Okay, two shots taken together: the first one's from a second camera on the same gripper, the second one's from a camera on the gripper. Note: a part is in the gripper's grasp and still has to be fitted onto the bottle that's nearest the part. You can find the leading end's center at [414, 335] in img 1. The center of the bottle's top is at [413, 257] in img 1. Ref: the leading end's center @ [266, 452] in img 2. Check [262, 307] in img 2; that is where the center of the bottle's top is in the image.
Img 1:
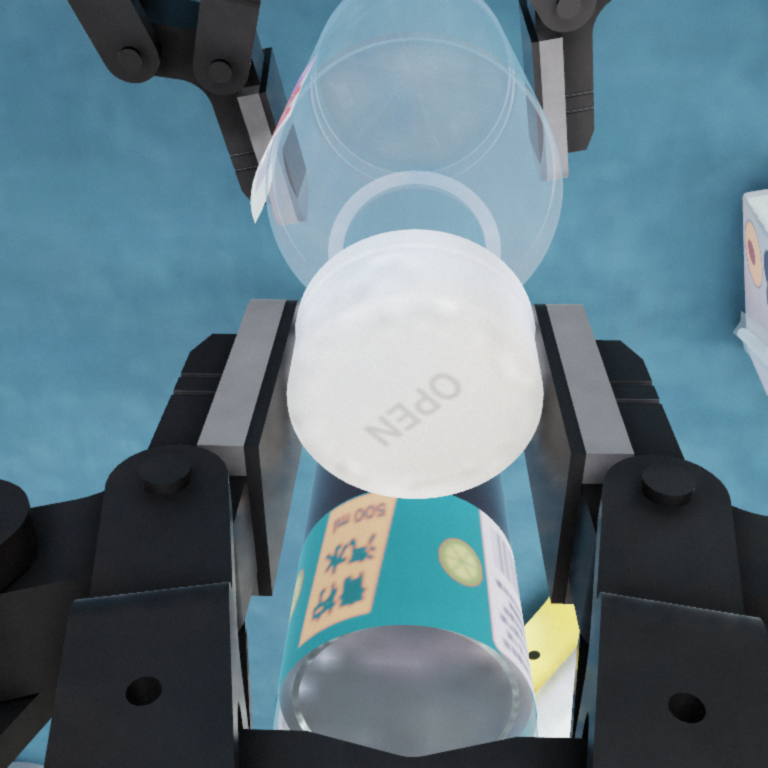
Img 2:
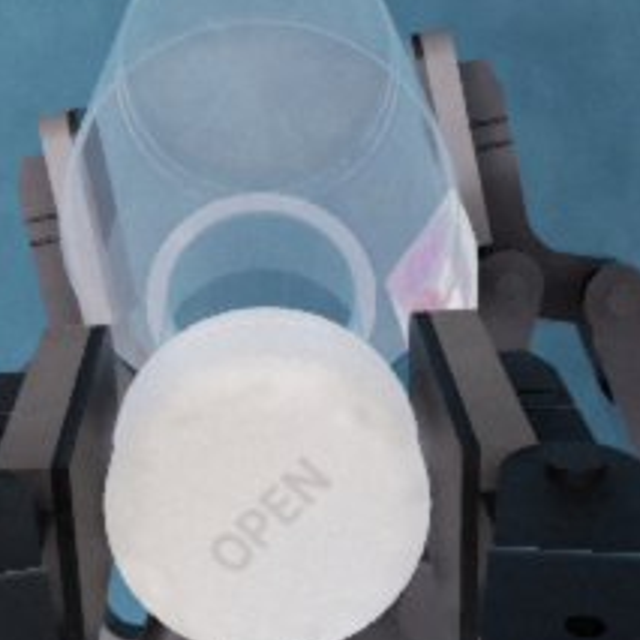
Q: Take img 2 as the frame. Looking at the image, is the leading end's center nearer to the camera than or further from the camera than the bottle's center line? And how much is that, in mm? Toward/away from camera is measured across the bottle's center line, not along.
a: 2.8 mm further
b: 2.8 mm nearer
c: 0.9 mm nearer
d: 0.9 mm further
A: a
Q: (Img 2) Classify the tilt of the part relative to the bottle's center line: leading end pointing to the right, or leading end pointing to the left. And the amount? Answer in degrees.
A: 0 degrees
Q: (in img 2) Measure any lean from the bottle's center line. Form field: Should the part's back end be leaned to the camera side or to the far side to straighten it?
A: The back end should be leaned 7° to the far side.
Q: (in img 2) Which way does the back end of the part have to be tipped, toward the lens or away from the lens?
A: Away from the lens
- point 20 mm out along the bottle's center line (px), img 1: [413, 307]
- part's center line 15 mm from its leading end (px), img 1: [414, 400]
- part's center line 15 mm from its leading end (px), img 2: [267, 508]
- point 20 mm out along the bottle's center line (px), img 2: [264, 371]
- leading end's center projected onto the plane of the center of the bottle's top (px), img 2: [262, 326]
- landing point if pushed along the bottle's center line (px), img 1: [414, 242]
